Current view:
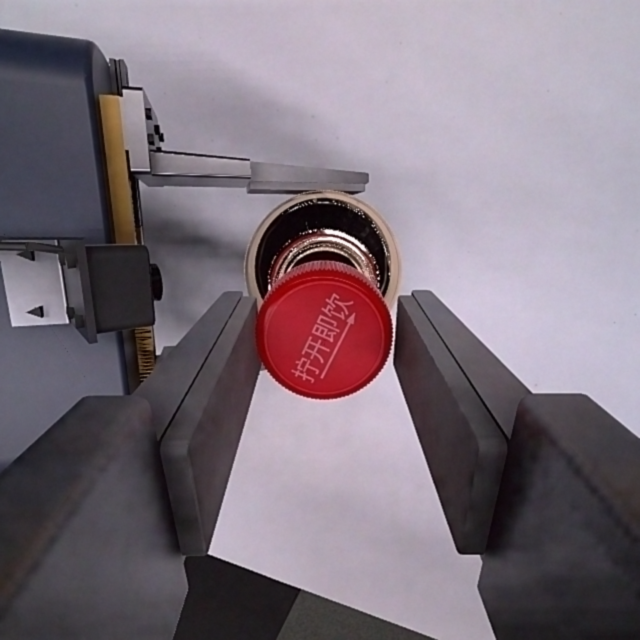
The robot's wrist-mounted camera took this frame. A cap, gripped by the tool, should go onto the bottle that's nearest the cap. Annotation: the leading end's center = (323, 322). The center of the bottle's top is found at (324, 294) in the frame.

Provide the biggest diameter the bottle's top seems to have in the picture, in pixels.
101
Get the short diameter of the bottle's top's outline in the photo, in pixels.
98
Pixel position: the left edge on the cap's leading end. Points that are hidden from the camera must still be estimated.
(261, 322)
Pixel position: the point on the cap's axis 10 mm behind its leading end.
(324, 336)
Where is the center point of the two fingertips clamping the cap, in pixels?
(327, 330)
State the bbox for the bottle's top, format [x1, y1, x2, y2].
[274, 243, 375, 343]
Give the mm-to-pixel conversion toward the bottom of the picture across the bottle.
4.0
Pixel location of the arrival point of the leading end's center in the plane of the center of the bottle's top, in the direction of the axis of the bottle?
(323, 318)
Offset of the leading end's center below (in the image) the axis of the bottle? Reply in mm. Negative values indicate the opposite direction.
+6.0
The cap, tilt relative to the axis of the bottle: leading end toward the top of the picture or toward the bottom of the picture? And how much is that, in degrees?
4.2° up
